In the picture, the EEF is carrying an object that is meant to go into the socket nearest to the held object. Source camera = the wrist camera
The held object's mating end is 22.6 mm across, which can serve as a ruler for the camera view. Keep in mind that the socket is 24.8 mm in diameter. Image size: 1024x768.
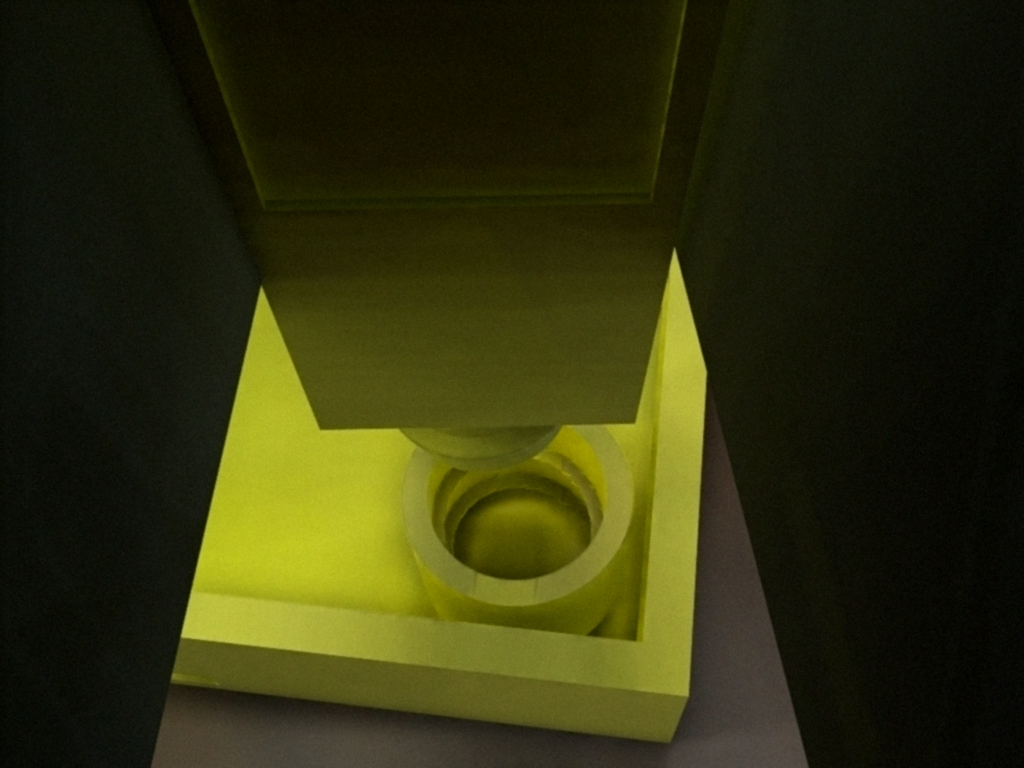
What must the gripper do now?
Tilt the object's tail end 3° farther from the camera, pivoting on its lower end. Move the object 2 mm right and 3 mm closer to the camera. Then push it straight in.

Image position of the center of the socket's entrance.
(516, 493)

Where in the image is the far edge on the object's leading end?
(477, 318)

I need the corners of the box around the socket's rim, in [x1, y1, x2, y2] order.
[426, 412, 606, 580]

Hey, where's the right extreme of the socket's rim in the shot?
(606, 482)

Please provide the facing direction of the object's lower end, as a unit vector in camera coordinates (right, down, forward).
[0.01, 0.43, 0.90]

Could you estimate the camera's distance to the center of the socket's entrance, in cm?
16.0 cm

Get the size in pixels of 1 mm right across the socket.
7.3

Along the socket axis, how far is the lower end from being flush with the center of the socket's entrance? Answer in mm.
25 mm

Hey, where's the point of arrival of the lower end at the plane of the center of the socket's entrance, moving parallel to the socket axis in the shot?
(497, 478)

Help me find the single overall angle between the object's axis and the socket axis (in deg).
3
